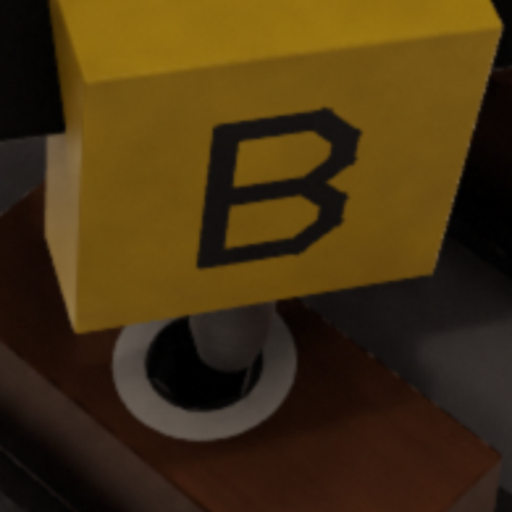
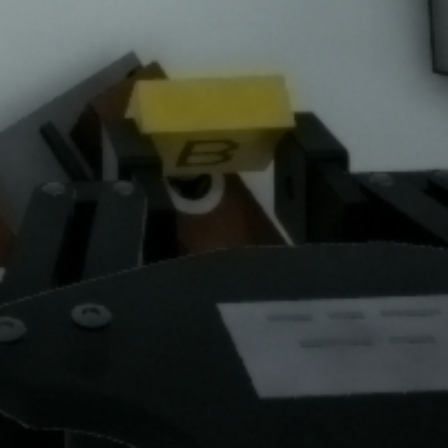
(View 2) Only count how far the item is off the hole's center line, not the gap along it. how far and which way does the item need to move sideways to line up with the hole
2 mm right

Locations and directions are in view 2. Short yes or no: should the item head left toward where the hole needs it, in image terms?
No

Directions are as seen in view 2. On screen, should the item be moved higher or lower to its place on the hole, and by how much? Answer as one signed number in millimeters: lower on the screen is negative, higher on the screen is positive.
-1 mm

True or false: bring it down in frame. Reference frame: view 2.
True

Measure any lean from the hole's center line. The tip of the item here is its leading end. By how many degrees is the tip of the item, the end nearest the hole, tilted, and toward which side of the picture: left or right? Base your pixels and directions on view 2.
9° to the right

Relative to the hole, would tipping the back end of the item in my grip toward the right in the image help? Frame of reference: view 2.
Yes

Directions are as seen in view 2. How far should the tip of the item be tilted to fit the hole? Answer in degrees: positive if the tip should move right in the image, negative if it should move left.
-9°
